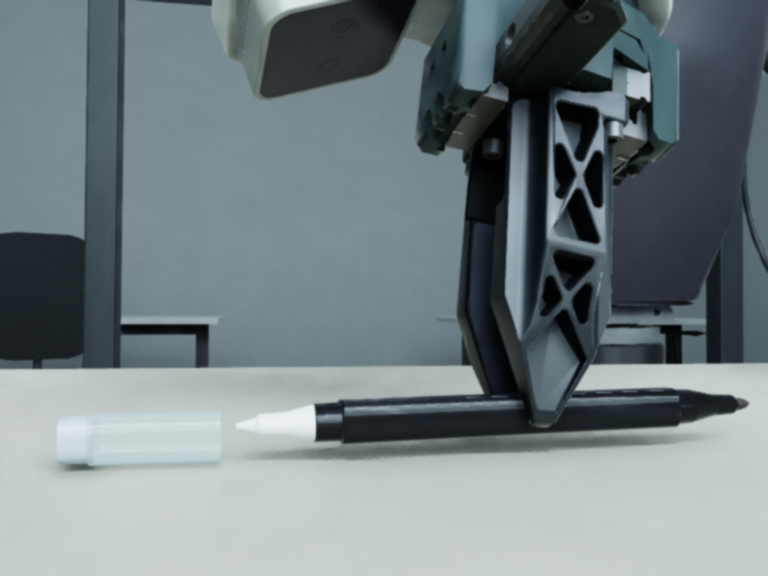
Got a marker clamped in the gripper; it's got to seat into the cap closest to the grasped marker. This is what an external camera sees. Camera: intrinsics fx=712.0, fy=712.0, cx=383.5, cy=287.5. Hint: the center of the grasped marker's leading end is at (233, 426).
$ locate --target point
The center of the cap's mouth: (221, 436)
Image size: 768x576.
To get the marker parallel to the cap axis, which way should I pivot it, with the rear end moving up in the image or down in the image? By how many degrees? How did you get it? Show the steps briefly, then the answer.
Leading end at (233, 426)
50 mm back along its center line: (452, 416)
If it were straight, that would be at (454, 421)
The difference has a component of 5.1 px up in the image
At about 4.37 px/mm, that's 5.1 / 4.37 = 1.2 mm
Its rear end leans asin(1.2 / 50) = 1° that way, so its leading end points down in the image
=> Down, 1°
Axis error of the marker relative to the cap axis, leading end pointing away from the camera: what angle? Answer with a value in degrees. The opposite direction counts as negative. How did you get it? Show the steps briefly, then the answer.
Leading end at (233, 426)
50 mm back along its center line: (452, 416)
If it were straight, that would be at (454, 421)
The difference has a component of 1.1 px away from the camera
At about 1.29 px/mm, that's 1.1 / 1.29 = 0.9 mm
Its rear end leans asin(0.9 / 50) = 1° that way, so its leading end points towards the camera
=> -1
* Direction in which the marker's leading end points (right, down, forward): [-0.97, 0.00, -0.23]
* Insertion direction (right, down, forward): [-0.98, -0.02, -0.21]
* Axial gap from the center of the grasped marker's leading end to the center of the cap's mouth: 2.7 mm
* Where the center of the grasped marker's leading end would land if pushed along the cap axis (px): (221, 426)
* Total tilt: 2°
